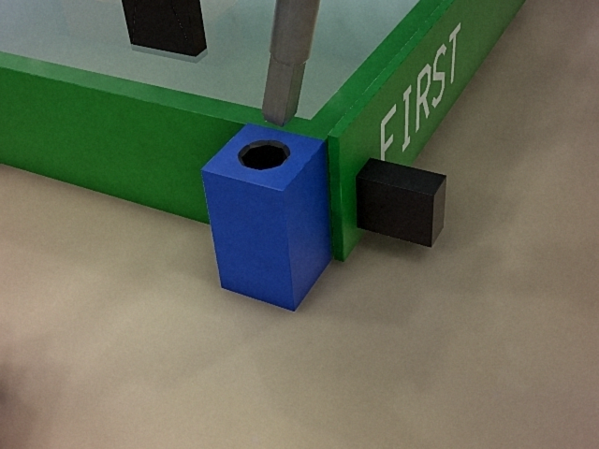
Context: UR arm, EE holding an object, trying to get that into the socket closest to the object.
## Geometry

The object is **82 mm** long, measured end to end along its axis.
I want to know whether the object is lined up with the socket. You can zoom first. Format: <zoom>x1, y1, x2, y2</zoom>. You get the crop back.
<zoom>190, 10, 410, 230</zoom>
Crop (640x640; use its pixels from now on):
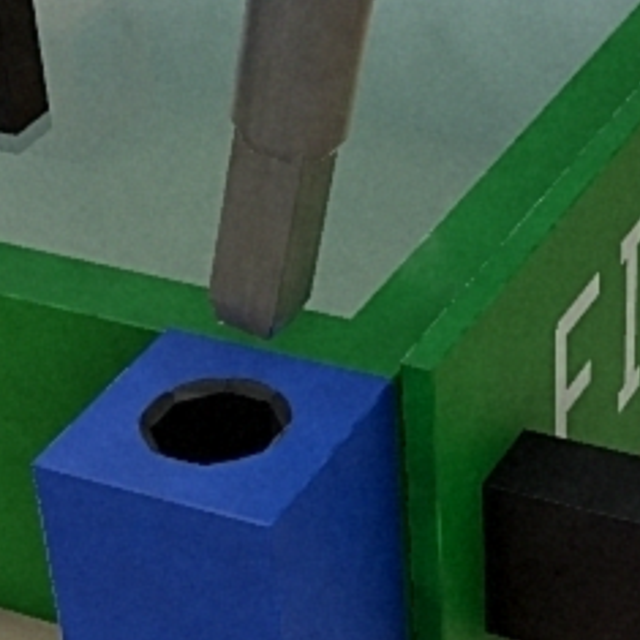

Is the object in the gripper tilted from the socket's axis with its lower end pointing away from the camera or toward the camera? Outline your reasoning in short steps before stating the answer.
If it were straight, the object would be seen about 58° from end-on
It's seen about 61° from end-on
Its top leans 61 - 58 = 3° away from the camera, so its lower end points toward the camera
=> toward

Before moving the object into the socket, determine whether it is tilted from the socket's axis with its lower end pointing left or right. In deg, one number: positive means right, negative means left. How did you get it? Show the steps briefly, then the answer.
Lower end at (255, 321)
30 mm back along its center line: (302, 46)
If it were straight, that would be at (229, 50)
The difference has a component of 73.1 px right
At about 10.54 px/mm, that's 73.1 / 10.54 = 6.9 mm
Its top leans asin(6.9 / 30) = 13° that way, so its lower end points left
=> -13

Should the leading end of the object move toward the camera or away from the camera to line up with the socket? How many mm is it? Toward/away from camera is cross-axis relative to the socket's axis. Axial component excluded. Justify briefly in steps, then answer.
Lower end at (255, 321), socket at (215, 419)
Gap along the axis ≈ 9.4 mm
Pushed straight in, it lands at (262, 398)
Its miss has a component of 16.6 px away from the camera
Scale that way ≈ 5.33 px/mm
Offset = 16.6 / 5.33 = 3.1 mm
=> toward, 3.1 mm
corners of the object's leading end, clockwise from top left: (208, 321), (242, 297), (300, 321), (268, 346)
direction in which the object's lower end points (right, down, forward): [-0.16, 0.80, 0.58]
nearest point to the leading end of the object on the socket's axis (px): (207, 342)
